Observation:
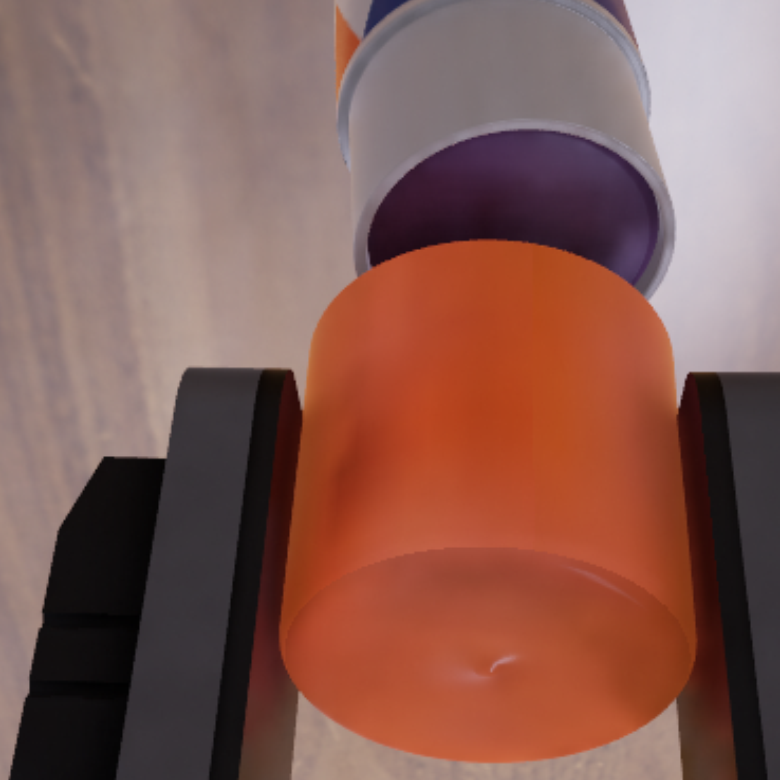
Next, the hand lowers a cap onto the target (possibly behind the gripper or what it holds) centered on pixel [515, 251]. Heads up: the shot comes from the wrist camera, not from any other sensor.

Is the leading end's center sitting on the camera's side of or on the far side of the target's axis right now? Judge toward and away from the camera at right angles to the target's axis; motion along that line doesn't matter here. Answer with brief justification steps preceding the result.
Leading end at [490, 369], target at [515, 251]
Gap along the axis ≈ 7.2 mm
Pushed straight on, it lands at [482, 303]
Its miss has a component of 46.4 px away from the camera
Scale that way ≈ 9.54 px/mm
Offset = 46.4 / 9.54 = 4.9 mm
So: far side

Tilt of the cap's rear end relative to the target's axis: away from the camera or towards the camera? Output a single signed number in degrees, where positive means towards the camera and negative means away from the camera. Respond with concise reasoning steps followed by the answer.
Leading end at [490, 369]
20 mm back along its center line: [487, 602]
If it were straight, that would be at [519, 591]
The difference has a component of 8.3 px away from the camera
At about 9.36 px/mm, that's 8.3 / 9.36 = 0.9 mm
Its rear end leans asin(0.9 / 20) = 3° that way, so its leading end points towards the camera
So: -3
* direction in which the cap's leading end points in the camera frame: [0.03, -0.68, 0.74]
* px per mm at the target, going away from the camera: 9.8
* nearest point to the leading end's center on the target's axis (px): [526, 316]
